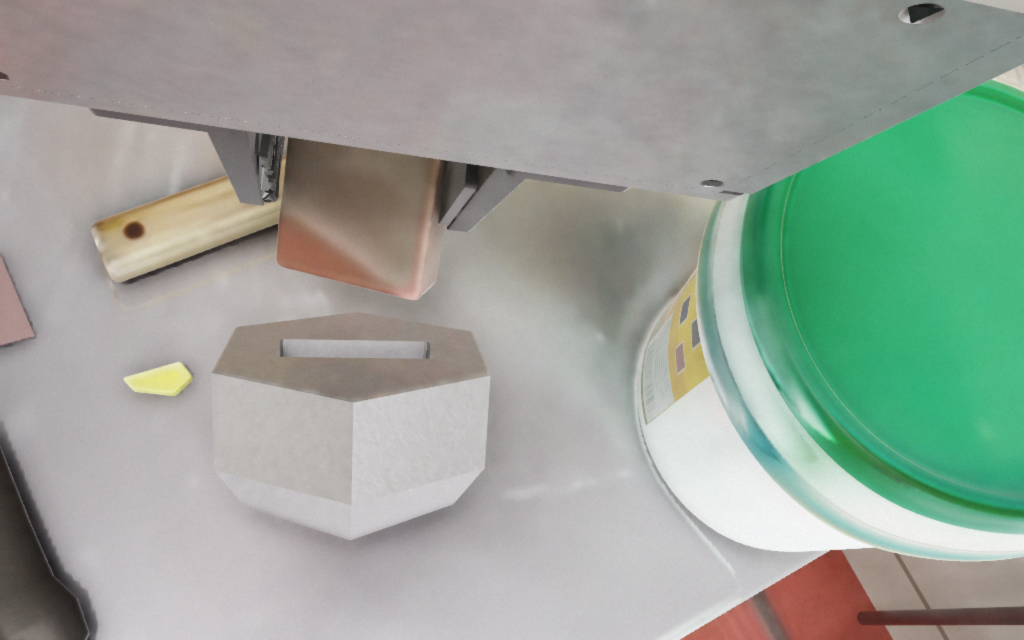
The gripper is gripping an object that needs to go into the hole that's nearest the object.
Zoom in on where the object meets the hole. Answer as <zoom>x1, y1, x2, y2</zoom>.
<zoom>210, 50, 540, 380</zoom>
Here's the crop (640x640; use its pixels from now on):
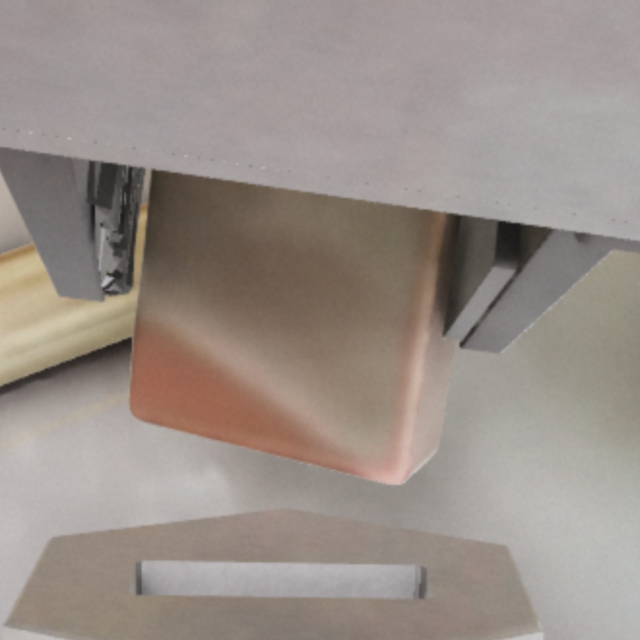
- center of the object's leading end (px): (282, 440)
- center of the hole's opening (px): (282, 579)
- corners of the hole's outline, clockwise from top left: (137, 560), (425, 565), (433, 598), (125, 594)
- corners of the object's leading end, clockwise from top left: (123, 420), (174, 390), (436, 459), (399, 494)
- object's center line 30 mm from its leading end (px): (303, 257)
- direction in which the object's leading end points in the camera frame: [-0.18, 0.91, 0.38]
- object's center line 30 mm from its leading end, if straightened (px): (285, 250)
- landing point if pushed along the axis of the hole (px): (279, 580)
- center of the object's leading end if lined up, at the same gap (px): (285, 439)
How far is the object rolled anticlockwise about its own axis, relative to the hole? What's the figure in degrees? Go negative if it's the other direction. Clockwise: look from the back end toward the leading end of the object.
-22
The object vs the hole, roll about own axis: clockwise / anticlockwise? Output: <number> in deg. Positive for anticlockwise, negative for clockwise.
-22
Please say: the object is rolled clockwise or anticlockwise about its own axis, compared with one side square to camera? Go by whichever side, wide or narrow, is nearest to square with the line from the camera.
clockwise
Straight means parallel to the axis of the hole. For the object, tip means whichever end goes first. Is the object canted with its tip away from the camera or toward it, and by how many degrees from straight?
Tip away from the camera, 9°
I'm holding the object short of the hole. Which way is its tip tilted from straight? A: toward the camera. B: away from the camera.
B
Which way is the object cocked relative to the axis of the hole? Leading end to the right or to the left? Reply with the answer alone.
left
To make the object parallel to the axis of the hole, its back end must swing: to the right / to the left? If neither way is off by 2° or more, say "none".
left
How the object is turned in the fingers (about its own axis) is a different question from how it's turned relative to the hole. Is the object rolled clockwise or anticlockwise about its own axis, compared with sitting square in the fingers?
clockwise
